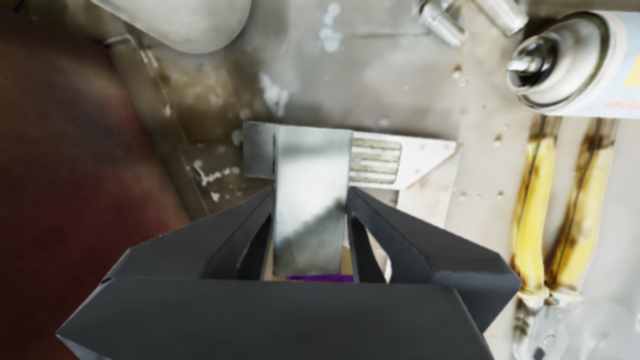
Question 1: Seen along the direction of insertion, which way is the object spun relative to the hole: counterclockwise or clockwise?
It's spun counterclockwise.

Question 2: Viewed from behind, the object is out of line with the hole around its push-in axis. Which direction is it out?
Counterclockwise

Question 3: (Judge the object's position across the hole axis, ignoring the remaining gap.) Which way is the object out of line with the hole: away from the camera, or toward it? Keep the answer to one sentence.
It is out of line away from the camera.

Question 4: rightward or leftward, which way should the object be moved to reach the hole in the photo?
rightward

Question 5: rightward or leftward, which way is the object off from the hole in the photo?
leftward

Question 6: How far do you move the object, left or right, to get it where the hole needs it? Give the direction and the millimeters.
10.5 mm right

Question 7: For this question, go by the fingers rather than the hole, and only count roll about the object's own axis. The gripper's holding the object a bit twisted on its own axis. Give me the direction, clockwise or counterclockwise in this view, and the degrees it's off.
Counterclockwise, 5°
